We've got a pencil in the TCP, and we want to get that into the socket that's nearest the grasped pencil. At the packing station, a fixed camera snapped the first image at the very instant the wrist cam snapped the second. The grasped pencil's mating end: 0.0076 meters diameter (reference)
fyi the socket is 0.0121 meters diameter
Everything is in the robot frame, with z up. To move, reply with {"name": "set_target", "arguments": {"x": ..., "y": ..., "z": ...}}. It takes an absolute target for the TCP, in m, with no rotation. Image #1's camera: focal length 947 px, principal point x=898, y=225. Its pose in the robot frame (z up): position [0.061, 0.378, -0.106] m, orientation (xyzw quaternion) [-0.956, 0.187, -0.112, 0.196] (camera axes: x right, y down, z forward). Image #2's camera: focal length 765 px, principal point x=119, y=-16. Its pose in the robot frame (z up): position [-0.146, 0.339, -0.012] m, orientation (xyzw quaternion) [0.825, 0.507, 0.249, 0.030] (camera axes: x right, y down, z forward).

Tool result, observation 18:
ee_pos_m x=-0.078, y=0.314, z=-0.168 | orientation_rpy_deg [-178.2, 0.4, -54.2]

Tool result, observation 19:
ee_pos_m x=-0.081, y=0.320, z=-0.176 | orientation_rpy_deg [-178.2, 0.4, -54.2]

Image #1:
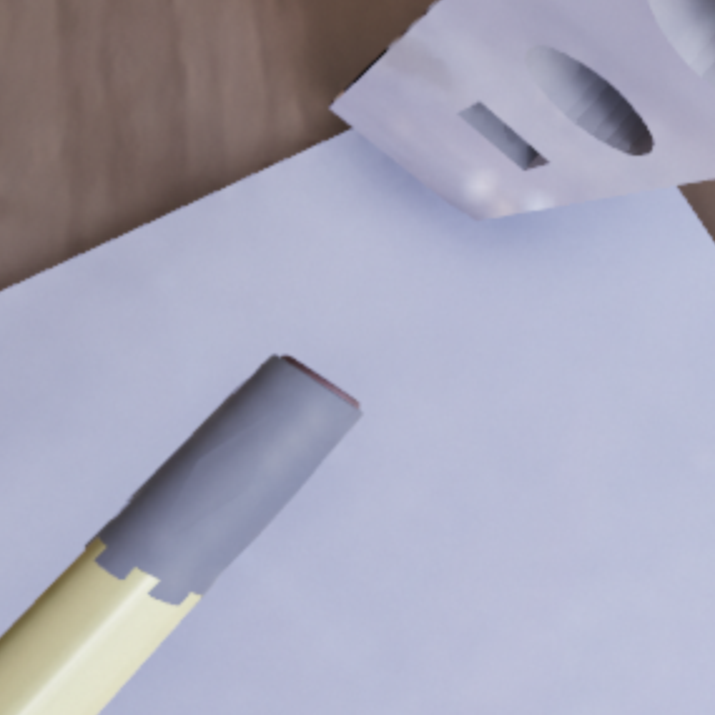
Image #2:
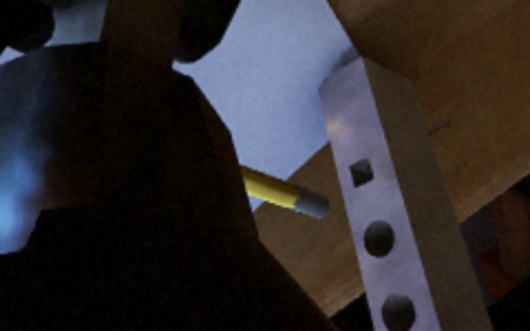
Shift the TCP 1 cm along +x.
{"name": "set_target", "arguments": {"x": -0.071, "y": 0.320, "z": -0.176}}
